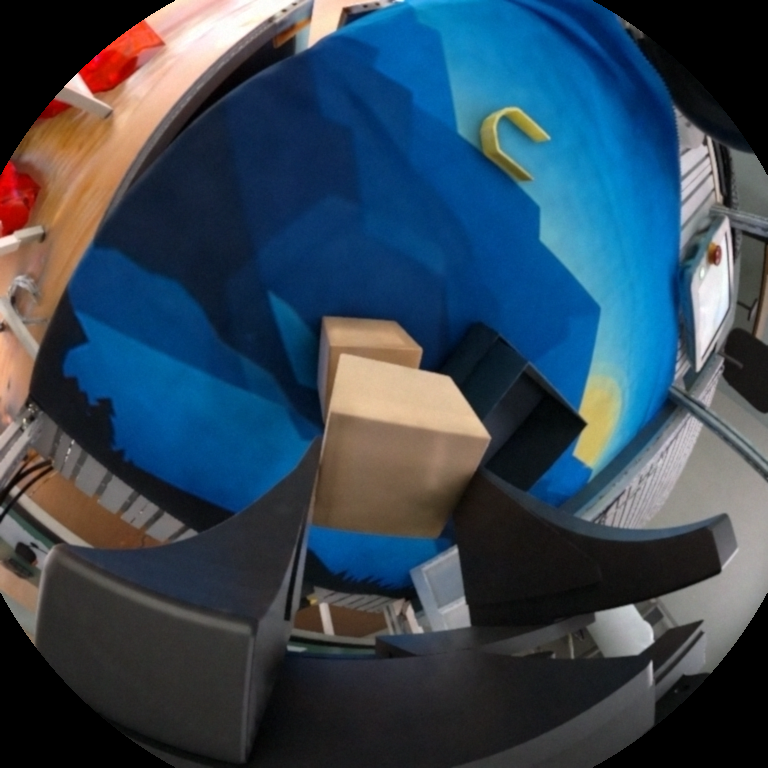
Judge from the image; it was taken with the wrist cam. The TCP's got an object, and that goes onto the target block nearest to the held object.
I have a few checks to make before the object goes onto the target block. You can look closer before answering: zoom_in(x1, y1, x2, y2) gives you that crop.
zoom_in(280, 320, 520, 560)
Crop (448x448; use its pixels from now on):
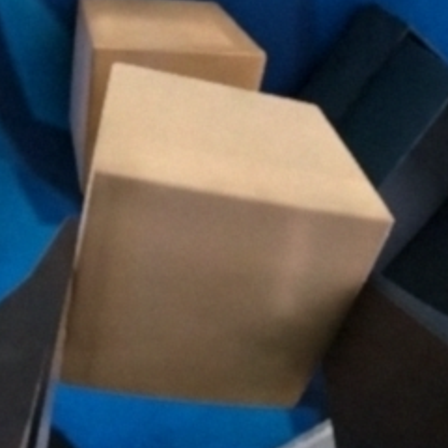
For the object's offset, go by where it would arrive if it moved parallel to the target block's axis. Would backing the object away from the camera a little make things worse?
No
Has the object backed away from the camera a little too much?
No
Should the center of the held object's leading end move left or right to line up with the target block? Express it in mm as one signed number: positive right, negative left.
0.4
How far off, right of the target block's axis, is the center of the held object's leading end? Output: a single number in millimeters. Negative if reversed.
-0.4
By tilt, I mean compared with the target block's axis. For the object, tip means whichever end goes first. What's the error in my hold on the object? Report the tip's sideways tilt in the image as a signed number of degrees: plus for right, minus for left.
8°
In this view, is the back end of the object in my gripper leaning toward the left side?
Yes
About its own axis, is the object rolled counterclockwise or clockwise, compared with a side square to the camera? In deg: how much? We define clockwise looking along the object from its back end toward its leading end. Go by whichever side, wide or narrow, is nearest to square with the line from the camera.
clockwise, 22°
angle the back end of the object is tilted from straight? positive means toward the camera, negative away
+10°
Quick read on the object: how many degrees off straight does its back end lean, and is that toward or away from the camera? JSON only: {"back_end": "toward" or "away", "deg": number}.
{"back_end": "toward", "deg": 10}
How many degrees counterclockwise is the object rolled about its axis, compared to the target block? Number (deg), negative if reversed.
-6
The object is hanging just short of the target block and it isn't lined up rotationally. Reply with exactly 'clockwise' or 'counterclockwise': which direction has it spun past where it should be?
clockwise
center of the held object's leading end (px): [192, 176]
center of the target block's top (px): [171, 127]
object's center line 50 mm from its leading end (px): [209, 287]
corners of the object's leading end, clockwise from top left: [113, 60], [317, 105], [256, 268], [78, 239]
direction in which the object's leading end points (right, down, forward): [-0.08, -0.40, 0.91]
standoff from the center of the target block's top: 35.0 mm
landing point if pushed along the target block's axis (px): [166, 119]
